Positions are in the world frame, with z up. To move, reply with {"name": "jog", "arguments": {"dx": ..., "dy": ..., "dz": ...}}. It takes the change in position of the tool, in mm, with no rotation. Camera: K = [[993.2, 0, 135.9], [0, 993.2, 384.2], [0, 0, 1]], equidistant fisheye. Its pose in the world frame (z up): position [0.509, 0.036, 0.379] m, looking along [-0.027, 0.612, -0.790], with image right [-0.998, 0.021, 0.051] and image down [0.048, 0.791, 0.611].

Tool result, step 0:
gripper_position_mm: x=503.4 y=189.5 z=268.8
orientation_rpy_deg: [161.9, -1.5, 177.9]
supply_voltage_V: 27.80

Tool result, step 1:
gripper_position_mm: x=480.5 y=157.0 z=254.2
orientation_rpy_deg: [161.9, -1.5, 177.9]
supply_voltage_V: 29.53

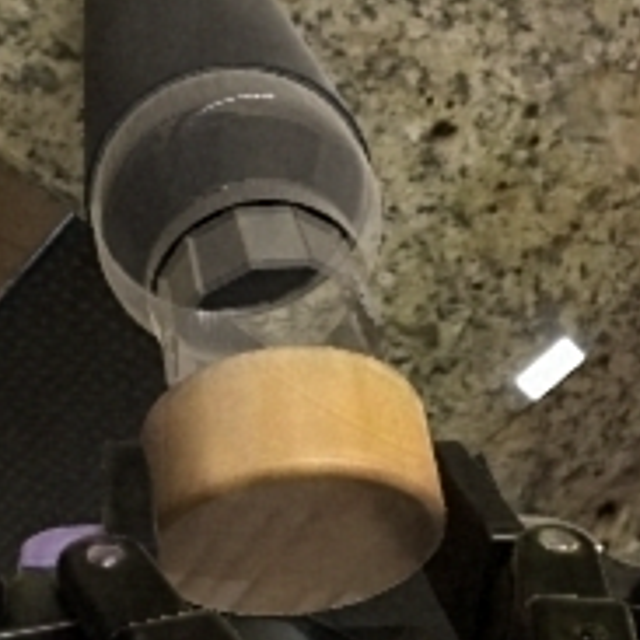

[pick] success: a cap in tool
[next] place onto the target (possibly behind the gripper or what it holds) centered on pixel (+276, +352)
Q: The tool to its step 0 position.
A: {"name": "jog", "arguments": {"dx": 22.9, "dy": 32.5, "dz": 14.6}}
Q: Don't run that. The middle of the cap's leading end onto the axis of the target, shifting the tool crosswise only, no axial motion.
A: {"name": "jog", "arguments": {"dx": -2.8, "dy": -0.4, "dz": 0.0}}
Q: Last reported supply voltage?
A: 29.53 V
